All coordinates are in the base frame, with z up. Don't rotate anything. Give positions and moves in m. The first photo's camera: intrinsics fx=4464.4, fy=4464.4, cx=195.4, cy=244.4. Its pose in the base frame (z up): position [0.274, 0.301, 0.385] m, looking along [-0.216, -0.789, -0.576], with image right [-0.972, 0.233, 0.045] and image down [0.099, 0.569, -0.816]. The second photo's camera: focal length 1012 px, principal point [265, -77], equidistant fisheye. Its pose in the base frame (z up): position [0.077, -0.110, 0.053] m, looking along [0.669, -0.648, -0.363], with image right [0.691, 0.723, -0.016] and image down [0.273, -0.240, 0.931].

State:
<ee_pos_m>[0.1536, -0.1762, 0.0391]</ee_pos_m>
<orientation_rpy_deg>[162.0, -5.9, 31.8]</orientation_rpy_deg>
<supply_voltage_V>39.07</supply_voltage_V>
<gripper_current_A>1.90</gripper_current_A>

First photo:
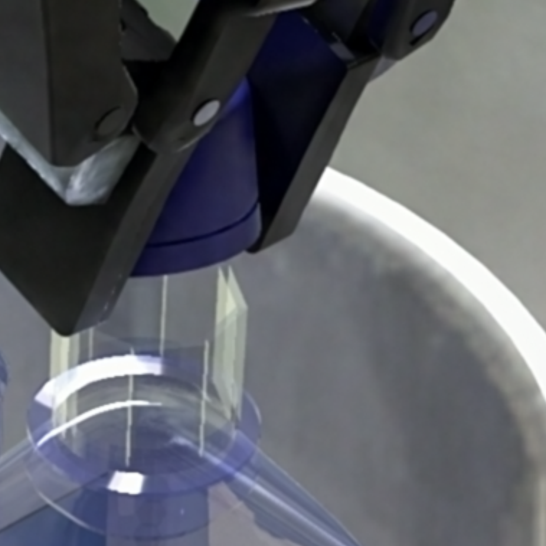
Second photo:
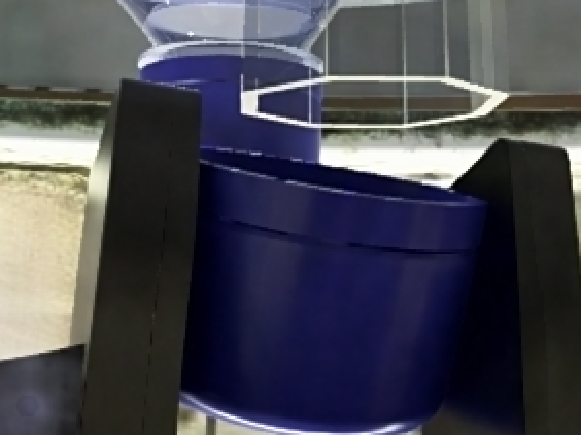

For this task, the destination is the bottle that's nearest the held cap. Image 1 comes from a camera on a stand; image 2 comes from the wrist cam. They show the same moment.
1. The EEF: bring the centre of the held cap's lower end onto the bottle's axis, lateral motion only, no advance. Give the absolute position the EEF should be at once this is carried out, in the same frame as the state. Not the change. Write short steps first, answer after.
Now at [0.1536, -0.1762, 0.0391]
Move by [0.0000, 0.0055, 0.0000]
x: 0.1536 + 0.0000 = 0.1536
y: -0.1762 + 0.0055 = -0.1707
z: 0.0391 + 0.0000 = 0.0391
=> [0.1536, -0.1707, 0.0391]

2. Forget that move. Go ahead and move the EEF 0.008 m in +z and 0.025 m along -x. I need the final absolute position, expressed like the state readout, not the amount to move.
[0.1286, -0.1762, 0.0471]
